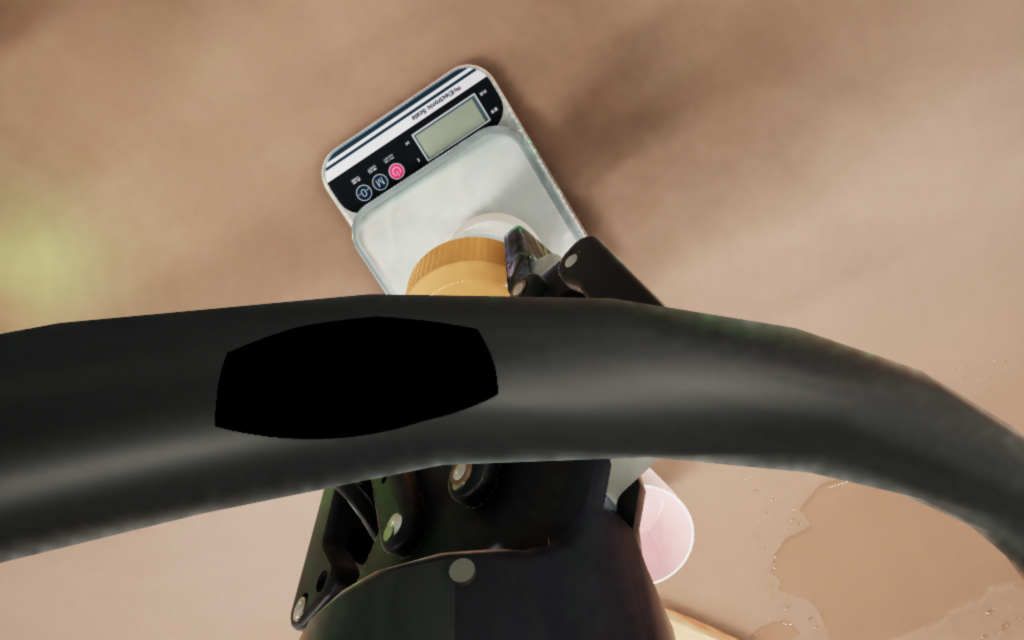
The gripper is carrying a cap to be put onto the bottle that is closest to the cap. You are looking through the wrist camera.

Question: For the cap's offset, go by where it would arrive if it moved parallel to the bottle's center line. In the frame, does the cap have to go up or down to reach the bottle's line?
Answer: It has to go up in the frame.

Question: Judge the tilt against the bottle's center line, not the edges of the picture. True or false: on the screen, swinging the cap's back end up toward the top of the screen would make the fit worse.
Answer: False

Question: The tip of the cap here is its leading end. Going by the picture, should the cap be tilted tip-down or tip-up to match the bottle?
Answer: tip-down

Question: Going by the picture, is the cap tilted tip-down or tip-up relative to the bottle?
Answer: tip-up
